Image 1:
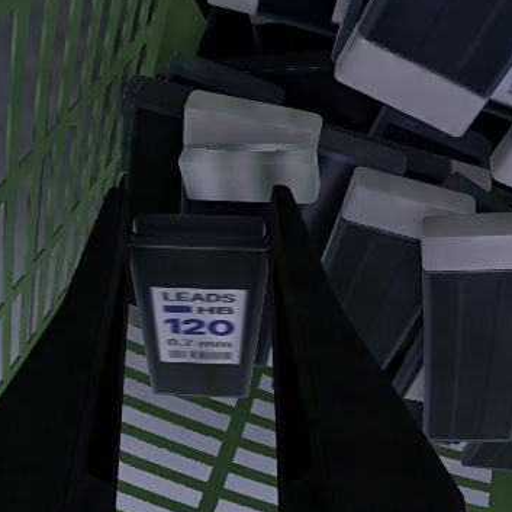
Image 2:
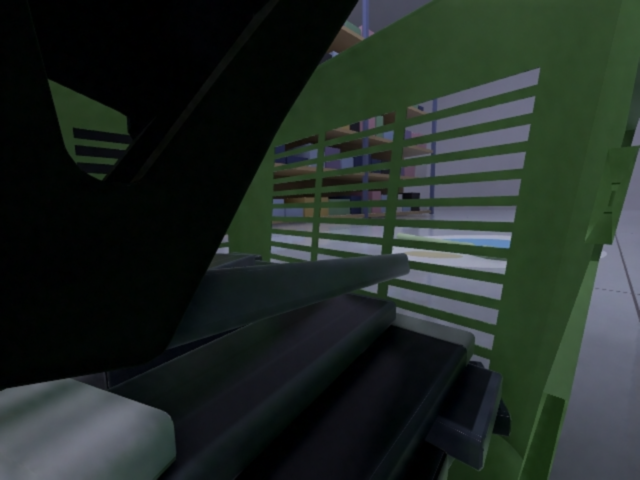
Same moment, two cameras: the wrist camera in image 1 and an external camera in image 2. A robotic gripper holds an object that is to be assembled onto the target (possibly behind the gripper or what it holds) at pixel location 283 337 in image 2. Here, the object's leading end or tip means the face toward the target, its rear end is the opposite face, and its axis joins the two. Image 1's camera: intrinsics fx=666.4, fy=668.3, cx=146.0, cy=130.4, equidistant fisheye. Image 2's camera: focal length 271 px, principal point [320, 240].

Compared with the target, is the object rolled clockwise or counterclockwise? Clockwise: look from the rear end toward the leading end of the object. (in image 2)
Counterclockwise

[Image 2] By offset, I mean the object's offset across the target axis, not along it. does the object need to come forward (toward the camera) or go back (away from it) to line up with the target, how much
back, 2.2 mm

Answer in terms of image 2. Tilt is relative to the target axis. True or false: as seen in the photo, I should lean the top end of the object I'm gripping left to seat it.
False

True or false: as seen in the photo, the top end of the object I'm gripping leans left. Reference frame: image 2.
True

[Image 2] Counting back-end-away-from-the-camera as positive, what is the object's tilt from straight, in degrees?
14.2 degrees

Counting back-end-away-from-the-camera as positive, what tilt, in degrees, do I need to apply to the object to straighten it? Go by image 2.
-14.2 degrees
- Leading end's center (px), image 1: [201, 310]
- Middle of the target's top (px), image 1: [230, 278]
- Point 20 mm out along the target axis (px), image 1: [212, 334]
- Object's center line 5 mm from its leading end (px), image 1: [200, 326]
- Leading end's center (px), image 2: [301, 296]
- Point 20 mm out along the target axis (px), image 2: [280, 265]
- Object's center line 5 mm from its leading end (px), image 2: [298, 277]
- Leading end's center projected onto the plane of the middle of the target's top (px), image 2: [302, 339]
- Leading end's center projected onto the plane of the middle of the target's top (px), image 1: [212, 278]

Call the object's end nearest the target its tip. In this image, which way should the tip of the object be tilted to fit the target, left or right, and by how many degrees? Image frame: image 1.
Right, 14.2 degrees

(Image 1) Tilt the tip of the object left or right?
Right

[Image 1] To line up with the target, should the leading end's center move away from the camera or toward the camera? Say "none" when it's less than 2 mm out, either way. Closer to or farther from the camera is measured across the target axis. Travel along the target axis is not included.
Toward
